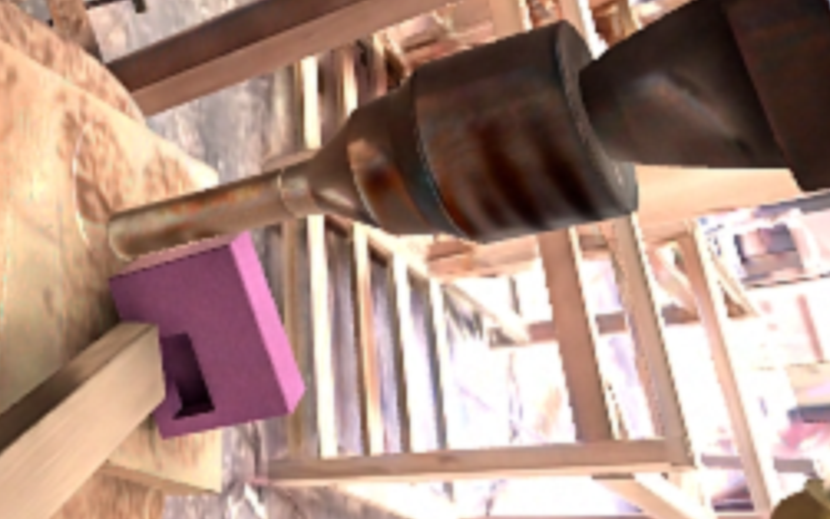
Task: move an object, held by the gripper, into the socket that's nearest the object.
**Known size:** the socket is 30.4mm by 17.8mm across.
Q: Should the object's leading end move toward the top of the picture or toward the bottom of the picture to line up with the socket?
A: Down

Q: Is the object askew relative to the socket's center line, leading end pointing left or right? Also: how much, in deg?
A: Right, 1 degree

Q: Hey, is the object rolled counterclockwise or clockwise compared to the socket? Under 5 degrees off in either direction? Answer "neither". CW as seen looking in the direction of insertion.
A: Clockwise

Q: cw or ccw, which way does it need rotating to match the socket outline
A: ccw
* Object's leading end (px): (142, 359)
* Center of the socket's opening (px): (180, 375)
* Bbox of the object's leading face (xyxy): [119, 322, 166, 397]
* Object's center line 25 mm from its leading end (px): (115, 383)
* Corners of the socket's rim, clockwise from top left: (146, 341), (187, 331), (215, 410), (173, 419)
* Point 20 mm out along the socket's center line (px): (162, 395)

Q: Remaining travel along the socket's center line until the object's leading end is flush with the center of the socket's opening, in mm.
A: Can't tell exactly from this far: roughly 0 to 27 mm. A closer look would help.
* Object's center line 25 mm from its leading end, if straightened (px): (116, 383)
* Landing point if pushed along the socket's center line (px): (152, 351)
